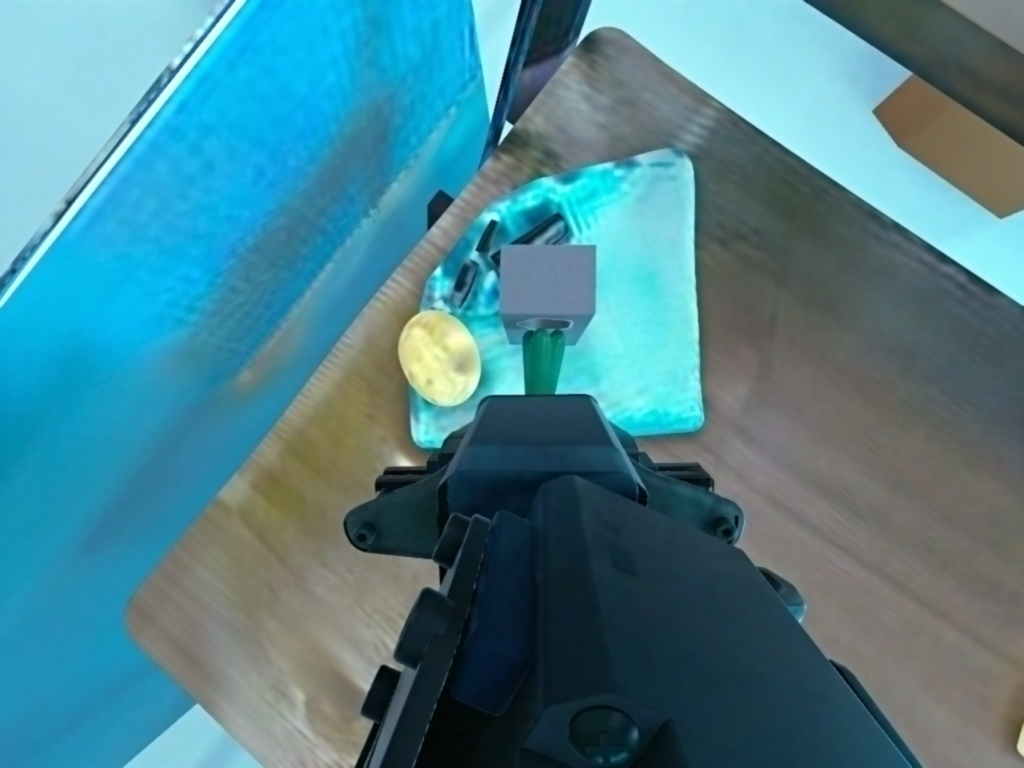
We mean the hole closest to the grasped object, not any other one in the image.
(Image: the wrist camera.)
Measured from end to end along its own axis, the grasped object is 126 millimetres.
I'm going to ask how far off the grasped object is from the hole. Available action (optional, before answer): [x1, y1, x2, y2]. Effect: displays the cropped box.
[490, 310, 600, 420]
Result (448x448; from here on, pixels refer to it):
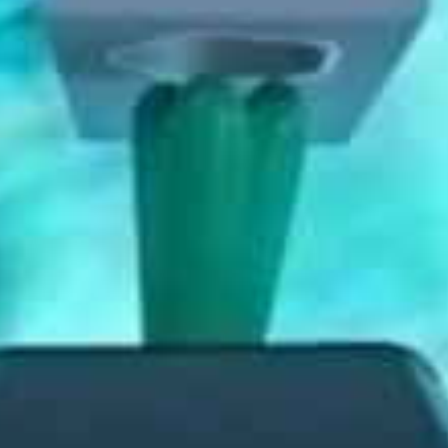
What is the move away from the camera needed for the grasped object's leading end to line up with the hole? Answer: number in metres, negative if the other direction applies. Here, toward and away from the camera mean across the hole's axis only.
0.0027
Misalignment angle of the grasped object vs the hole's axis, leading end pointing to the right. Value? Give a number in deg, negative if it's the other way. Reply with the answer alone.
1
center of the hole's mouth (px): [227, 59]
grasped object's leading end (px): [226, 82]
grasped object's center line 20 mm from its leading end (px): [217, 285]
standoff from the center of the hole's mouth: 0.0028 m
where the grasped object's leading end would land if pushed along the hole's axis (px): [226, 53]
